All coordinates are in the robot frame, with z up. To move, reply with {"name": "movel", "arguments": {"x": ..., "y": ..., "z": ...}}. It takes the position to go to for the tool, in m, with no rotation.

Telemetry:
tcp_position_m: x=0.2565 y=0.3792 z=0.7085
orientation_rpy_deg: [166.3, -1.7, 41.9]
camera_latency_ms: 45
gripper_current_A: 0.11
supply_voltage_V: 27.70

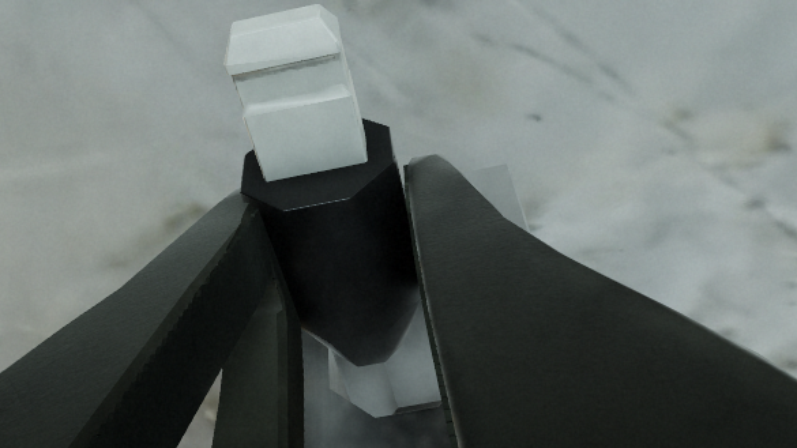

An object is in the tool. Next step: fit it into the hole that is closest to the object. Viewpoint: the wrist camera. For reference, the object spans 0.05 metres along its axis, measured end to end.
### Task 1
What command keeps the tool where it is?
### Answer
{"name": "movel", "arguments": {"x": 0.2565, "y": 0.3792, "z": 0.7085}}
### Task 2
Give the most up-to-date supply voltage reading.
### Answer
27.70 V
